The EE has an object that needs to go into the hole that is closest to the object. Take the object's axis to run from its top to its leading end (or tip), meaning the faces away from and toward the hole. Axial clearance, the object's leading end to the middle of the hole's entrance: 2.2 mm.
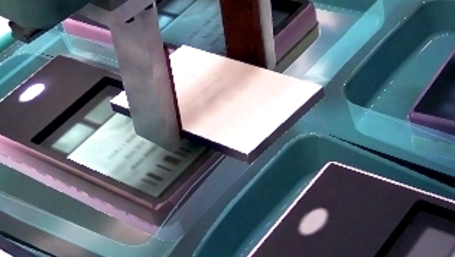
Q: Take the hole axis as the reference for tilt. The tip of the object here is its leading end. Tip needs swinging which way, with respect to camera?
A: Away from the camera.

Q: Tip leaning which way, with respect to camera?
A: Toward the camera.

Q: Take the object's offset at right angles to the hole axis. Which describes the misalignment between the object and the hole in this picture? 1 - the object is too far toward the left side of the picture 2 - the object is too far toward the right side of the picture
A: 2

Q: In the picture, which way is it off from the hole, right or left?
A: right

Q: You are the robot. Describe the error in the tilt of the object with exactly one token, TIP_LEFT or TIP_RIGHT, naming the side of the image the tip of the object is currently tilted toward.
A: TIP_LEFT

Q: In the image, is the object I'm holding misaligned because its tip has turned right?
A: No

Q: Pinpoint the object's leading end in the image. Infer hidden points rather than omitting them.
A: (214, 104)

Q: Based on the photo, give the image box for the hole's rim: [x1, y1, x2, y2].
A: [27, 74, 239, 200]

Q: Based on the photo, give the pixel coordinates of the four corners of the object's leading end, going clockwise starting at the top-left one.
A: (112, 111), (185, 54), (325, 96), (250, 165)

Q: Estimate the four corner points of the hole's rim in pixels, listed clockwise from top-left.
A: (27, 141), (105, 74), (239, 120), (159, 200)

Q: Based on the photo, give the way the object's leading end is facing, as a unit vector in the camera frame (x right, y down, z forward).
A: [0.26, 0.85, 0.45]

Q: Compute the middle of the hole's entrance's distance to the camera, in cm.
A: 36.0 cm

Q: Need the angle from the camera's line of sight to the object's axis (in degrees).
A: 55.9 degrees

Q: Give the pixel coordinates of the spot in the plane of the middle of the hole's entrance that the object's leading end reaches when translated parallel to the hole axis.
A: (216, 108)

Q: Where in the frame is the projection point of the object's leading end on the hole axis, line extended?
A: (128, 126)

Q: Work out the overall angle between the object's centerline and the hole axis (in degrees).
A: 3.1 degrees
